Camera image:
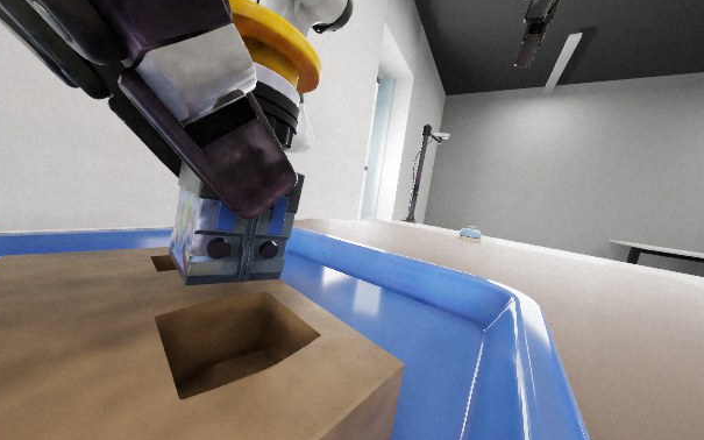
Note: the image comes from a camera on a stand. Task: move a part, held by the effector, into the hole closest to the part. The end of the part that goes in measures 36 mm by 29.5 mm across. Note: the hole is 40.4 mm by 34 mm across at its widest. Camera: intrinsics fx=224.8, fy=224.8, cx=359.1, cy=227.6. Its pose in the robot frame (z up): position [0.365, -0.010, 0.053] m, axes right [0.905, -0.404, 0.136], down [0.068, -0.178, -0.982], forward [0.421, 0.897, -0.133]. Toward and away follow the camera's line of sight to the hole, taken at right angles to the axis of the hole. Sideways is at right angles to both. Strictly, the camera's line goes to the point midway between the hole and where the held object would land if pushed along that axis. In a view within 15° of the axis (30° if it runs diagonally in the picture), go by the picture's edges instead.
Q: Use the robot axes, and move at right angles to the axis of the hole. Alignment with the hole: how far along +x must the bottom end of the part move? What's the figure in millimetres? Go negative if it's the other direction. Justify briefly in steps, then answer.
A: Move right ≈ 5.3 mm, along [1.00, 0.07, 0.00]
Move to the far side ≈ -21.6 mm, along [-0.07, 1.00, 0.00]
x: 5.3 × 1.0 + -21.6 × -0.07 = 6.8 mm
So: 6.8
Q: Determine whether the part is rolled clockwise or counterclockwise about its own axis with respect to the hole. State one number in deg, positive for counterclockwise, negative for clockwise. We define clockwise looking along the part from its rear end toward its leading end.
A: -1
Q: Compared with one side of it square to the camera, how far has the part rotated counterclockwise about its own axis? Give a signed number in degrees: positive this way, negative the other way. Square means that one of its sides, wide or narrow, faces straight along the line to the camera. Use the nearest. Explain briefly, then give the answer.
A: Across its leading end, its midline runs from (175, 267) to (262, 265)
Square to the camera, that would run from (176, 262) to (265, 269)
So it's rolled about 19° counterclockwise
So: 19
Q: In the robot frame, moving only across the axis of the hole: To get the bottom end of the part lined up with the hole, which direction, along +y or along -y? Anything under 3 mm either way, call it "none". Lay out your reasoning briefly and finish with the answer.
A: Move right ≈ 5.3 mm, along [1.00, 0.07, 0.00]
Move to the far side ≈ -21.6 mm, along [-0.07, 1.00, 0.00]
y: 5.3 × 0.07 + -21.6 × 1.0 = -21.2 mm
So: -y
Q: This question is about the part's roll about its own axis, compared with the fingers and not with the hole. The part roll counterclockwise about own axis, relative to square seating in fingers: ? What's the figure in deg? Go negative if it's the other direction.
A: -3
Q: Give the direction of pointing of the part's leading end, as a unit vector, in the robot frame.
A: [-0.11, -0.01, -0.99]
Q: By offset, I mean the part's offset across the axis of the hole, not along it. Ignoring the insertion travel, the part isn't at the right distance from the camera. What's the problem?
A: It's too far from the camera.
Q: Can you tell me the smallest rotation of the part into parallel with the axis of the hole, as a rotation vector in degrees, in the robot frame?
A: [1, -7, 0]
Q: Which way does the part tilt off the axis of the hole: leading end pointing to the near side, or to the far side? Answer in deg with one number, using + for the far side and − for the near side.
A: 0
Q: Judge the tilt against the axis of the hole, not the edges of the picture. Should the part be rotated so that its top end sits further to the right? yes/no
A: no
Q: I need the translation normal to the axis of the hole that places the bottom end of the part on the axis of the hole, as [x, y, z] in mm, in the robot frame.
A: [6.8, -21.1, 0.0]
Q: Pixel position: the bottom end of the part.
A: (224, 266)
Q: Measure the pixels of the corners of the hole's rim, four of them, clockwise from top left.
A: (153, 313), (264, 289), (326, 339), (182, 409)
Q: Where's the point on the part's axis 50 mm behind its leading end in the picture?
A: (251, 127)
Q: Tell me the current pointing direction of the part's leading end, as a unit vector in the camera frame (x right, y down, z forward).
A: [-0.23, 0.97, 0.08]
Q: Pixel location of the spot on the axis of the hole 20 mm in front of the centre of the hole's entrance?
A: (243, 261)
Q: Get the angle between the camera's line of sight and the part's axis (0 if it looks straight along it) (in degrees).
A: 71°
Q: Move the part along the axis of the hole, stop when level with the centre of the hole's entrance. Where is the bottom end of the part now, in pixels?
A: (222, 295)
